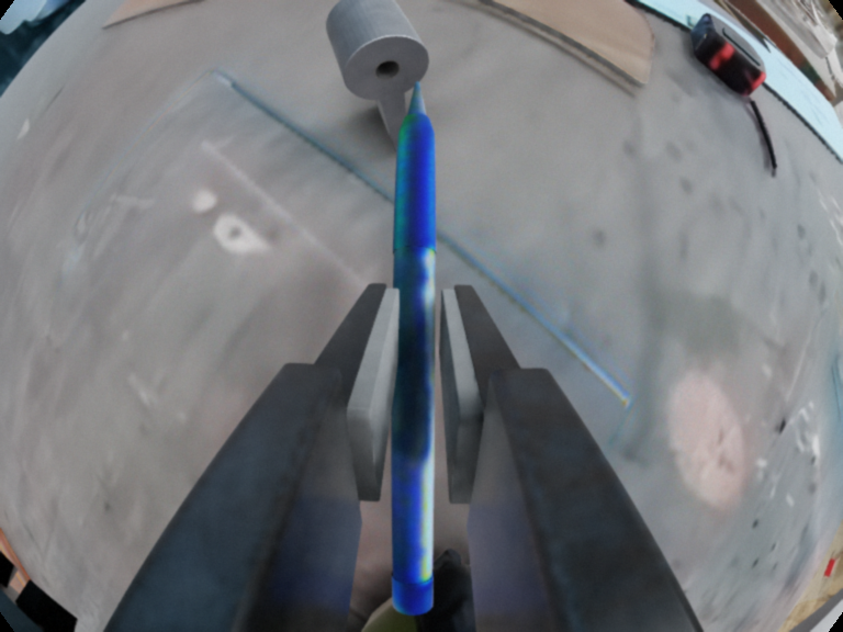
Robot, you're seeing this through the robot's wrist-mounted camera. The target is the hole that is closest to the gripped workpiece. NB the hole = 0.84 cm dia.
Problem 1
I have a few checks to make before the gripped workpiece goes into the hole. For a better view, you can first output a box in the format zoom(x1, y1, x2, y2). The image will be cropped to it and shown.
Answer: zoom(350, 30, 470, 150)
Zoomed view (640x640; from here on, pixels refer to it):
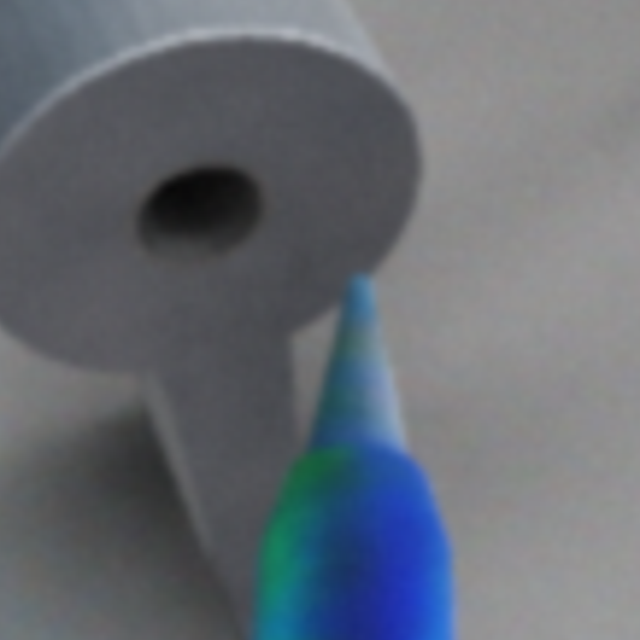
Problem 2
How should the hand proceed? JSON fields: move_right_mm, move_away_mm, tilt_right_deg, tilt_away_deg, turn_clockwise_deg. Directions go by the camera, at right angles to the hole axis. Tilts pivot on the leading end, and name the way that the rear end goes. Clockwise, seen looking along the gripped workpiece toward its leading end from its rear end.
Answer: {"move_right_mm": -7.2, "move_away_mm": -3.9, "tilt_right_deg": 18, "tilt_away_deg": 5, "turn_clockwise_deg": 0}
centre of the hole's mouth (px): x=199, y=215
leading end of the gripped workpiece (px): x=359, y=283
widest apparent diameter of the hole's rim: 132 px
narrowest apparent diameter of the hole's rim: 89 px
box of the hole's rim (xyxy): [135, 166, 263, 262]
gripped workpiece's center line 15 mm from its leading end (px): x=356, y=448
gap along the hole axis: 8.3 mm
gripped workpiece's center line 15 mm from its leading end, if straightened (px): x=439, y=438
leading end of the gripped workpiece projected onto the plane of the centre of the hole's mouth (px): x=319, y=207
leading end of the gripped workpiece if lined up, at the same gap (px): x=236, y=291
